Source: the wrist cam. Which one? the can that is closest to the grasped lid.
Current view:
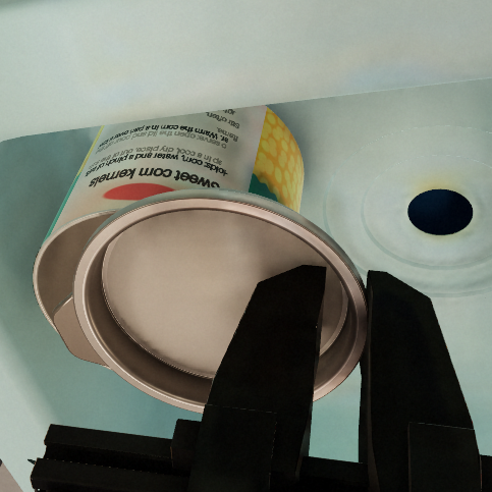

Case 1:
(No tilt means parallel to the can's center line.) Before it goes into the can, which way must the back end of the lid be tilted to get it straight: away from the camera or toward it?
The back end must be tilted 5° away from the camera.
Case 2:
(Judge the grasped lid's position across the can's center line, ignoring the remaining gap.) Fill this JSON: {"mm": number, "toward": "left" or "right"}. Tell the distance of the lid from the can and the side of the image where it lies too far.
{"mm": 13.7, "toward": "right"}
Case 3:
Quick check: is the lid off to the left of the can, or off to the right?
It's off to the right.
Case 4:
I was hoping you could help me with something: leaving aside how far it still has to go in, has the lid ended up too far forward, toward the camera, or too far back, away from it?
forward
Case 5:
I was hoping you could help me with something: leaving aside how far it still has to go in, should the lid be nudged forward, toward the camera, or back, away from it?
back
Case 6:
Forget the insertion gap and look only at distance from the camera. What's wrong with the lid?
Too close to the camera.
